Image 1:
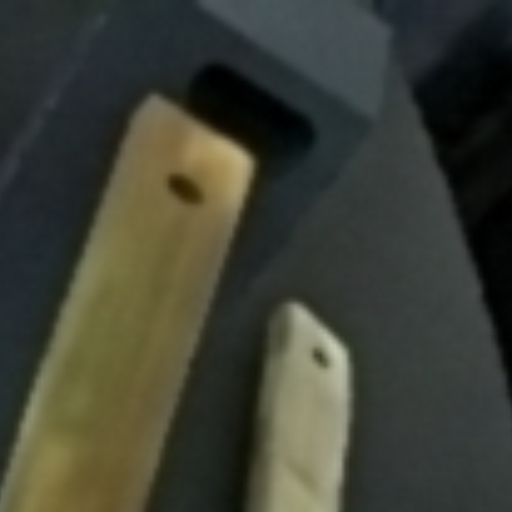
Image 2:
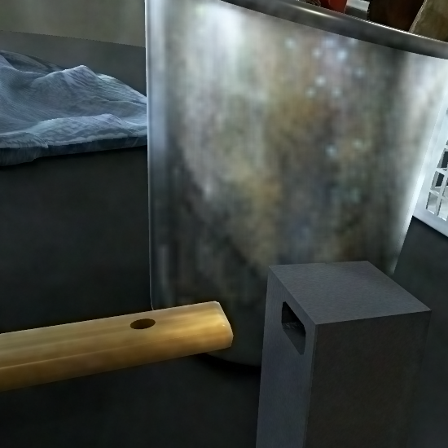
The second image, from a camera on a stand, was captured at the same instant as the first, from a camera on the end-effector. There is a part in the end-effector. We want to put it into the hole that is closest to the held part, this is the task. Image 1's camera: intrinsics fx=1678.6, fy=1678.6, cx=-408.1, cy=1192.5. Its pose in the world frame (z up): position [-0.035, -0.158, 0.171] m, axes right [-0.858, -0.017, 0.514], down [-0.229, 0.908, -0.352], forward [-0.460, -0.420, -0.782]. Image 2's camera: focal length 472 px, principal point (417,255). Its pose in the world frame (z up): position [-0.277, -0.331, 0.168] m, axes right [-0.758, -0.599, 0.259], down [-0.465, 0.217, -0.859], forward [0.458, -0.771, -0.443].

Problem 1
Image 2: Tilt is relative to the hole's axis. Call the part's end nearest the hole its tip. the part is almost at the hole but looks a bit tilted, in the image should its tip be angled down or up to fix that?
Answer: its tip should be angled down.
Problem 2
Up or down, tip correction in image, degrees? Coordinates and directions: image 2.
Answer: Down 3°
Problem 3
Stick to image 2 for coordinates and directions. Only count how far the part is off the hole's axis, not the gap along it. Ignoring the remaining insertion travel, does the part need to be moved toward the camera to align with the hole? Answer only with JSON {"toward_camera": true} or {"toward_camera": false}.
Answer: {"toward_camera": true}
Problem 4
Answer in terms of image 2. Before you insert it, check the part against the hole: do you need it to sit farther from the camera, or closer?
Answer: Closer
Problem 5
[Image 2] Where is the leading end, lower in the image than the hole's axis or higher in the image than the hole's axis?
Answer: higher
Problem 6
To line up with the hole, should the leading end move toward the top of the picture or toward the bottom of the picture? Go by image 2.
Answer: down
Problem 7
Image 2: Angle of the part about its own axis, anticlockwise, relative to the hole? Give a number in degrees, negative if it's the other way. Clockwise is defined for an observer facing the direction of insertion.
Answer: 1
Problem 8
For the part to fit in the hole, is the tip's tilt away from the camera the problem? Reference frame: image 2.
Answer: No
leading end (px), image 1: (192,142)
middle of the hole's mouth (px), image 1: (246,123)
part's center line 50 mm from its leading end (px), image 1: (129,329)
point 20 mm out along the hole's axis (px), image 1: (231,181)
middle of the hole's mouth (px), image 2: (292,327)
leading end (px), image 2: (227,322)
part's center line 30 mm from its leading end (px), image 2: (97,343)
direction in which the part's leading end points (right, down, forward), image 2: [0.84, -0.10, 0.54]
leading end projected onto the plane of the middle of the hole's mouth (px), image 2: (284,316)
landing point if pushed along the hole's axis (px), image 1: (206,96)
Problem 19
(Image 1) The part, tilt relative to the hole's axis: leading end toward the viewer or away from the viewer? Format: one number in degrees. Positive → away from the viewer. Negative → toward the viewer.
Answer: -4
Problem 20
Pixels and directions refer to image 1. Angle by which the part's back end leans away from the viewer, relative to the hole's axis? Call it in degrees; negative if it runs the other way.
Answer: 4
